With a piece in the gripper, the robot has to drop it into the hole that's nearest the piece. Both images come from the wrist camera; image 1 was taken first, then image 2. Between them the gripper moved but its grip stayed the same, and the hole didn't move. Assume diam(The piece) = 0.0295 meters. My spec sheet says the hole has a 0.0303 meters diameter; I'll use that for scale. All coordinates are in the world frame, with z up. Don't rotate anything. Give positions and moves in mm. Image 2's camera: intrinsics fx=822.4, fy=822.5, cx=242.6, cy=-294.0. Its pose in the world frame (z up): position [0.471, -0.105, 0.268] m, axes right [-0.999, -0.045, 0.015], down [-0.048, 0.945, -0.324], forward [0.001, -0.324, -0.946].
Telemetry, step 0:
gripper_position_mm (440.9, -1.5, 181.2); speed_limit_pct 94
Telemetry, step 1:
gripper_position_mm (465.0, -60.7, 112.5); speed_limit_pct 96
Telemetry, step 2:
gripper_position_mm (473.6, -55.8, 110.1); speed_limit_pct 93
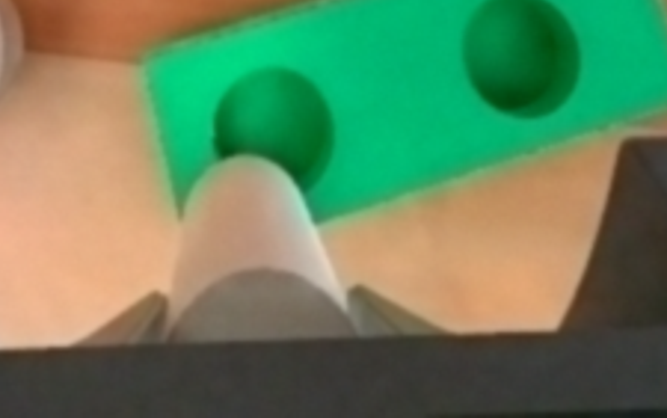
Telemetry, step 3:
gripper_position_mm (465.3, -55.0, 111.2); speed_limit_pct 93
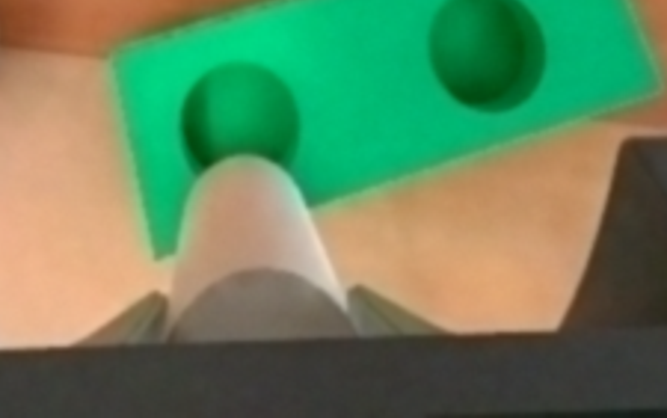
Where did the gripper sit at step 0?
(440.9, -1.5, 181.2)
